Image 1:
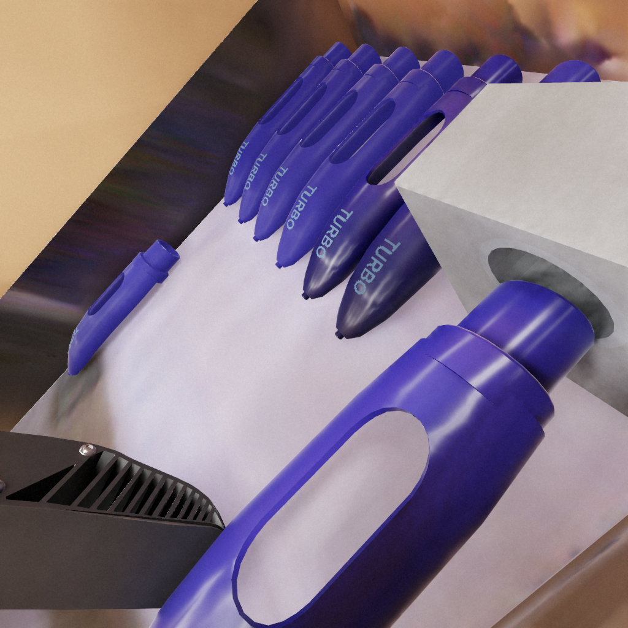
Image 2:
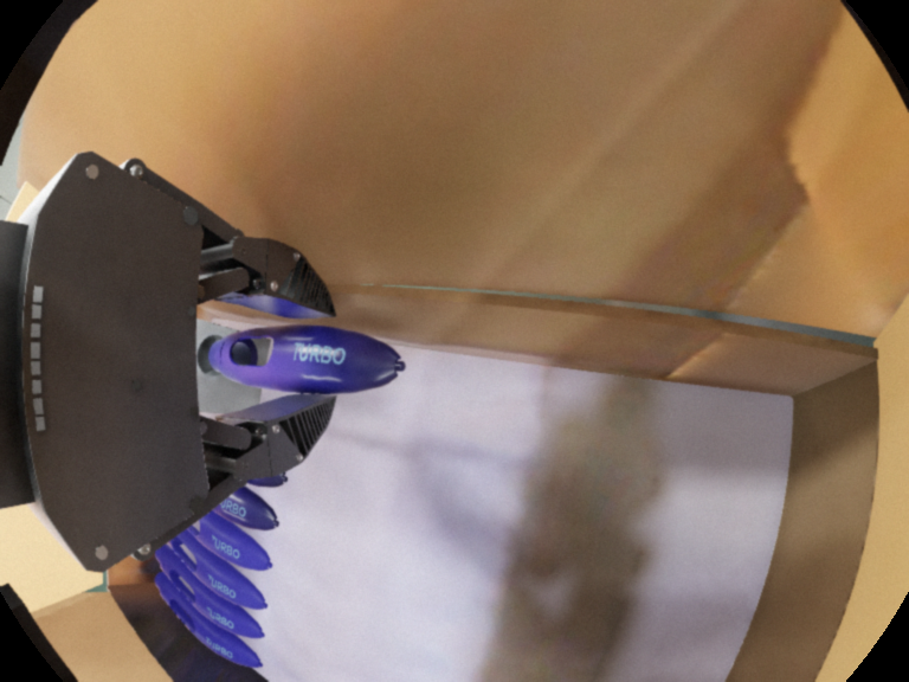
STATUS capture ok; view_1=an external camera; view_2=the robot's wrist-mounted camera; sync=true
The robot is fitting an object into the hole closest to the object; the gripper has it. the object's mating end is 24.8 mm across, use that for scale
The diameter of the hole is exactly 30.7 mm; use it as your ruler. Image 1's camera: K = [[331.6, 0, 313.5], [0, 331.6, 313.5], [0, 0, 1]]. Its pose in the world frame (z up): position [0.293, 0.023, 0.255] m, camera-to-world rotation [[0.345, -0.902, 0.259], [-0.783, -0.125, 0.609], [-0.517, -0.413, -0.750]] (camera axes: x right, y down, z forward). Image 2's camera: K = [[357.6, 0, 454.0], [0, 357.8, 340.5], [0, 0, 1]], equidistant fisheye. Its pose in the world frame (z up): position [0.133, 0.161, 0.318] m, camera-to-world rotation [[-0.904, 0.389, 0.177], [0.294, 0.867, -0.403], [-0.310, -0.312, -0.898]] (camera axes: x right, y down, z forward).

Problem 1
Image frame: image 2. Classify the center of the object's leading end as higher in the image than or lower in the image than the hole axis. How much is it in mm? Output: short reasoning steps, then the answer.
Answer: Leading end at [221, 356], hole at [214, 355]
Gap along the axis ≈ 2.2 mm
Pushed straight in, it lands at [220, 355]
Its miss has a component of 1.6 px up in the image
Scale that way ≈ 1.34 px/mm
Offset = 1.6 / 1.34 = 1.2 mm
Final answer: higher, 1.2 mm
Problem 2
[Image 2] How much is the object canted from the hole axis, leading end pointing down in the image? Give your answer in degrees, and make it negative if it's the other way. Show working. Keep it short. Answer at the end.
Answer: Leading end at [221, 356]
50 mm back along its center line: [255, 357]
If it were straight, that would be at [260, 366]
The difference has a component of 7.1 px up in the image
At about 1.53 px/mm, that's 7.1 / 1.53 = 4.6 mm
Its tail end leans asin(4.6 / 50) = 5° that way, so its leading end points down in the image
Final answer: 5
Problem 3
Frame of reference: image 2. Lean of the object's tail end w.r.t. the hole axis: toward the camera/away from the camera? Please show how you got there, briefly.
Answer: Leading end at [221, 356]
50 mm back along its center line: [255, 357]
If it were straight, that would be at [260, 366]
The difference has a component of 5.9 px toward the camera
At about 1.15 px/mm, that's 5.9 / 1.15 = 5.1 mm
Its tail end leans asin(5.1 / 50) = 6° that way, so its leading end points away from the camera
Final answer: toward
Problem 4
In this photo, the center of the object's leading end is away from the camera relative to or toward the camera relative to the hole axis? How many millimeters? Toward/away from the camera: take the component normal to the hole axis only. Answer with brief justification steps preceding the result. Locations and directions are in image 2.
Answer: Image 2: leading end at [221, 356], hole at [214, 355]
Image 1: leading end at [542, 312], hole at [542, 293]
Let g be the gap along the axis, d the offset away from image 2's camera, and s the offset downward in image 2
s ≈ -1.2 mm
In image 2 it looks 5.8 mm out along the axis: 0.52 g + 0.85 d = 5.8
In image 1 it looks 3.7 mm out along the axis: 0.93 g + 0.33 d + 0.14 s = 3.7
Solving: g = 2.2 mm, d = 5.5 mm
Final answer: away, 5.5 mm
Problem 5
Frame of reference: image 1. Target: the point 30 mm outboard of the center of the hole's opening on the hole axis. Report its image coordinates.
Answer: [451, 380]
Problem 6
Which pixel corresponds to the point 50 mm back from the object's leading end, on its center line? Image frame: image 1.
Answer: [404, 460]
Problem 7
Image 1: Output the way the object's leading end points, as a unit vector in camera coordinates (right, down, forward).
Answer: [0.70, -0.71, 0.05]
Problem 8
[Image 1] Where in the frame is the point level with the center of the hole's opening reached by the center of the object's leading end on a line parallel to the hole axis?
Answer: [549, 306]
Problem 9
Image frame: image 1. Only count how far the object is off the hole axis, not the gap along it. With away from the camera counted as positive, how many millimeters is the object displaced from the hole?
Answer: 4.7 mm
